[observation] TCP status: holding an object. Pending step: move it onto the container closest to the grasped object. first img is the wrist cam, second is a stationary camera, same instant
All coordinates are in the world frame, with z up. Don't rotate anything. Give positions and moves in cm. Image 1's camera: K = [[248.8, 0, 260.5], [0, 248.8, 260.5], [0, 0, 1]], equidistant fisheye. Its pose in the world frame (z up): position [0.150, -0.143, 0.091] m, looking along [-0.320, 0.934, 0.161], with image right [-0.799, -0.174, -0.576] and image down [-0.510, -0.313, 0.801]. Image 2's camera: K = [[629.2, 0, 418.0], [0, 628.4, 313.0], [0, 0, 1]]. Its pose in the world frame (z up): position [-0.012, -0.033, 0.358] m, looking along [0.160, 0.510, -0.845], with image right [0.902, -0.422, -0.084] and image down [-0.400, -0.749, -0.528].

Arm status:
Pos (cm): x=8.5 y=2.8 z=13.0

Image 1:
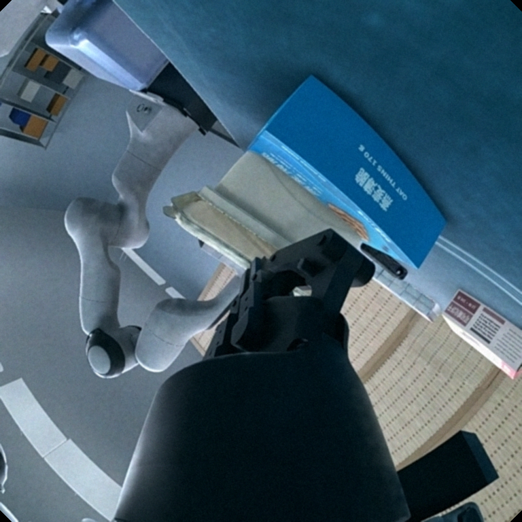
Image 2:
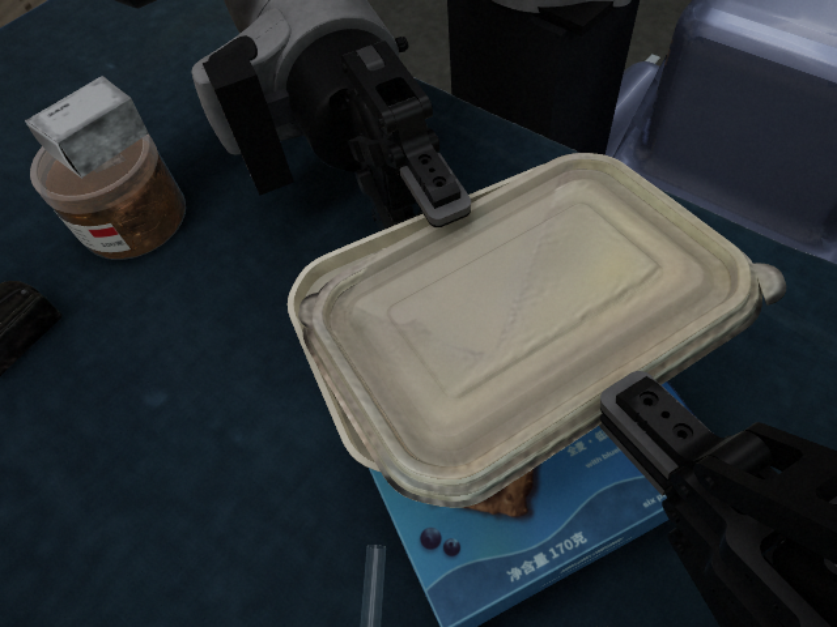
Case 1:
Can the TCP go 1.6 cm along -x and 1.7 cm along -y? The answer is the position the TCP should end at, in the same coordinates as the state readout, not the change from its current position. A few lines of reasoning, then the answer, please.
Now at x=8.5 y=2.8 z=13.0
Move by x=-1.6 y=-1.7 z=0.0
x: 8.5 - 1.6 = 6.9
y: 2.8 - 1.7 = 1.1
z: 13.0 + 0.0 = 13.0
=> x=6.9 y=1.1 z=13.0
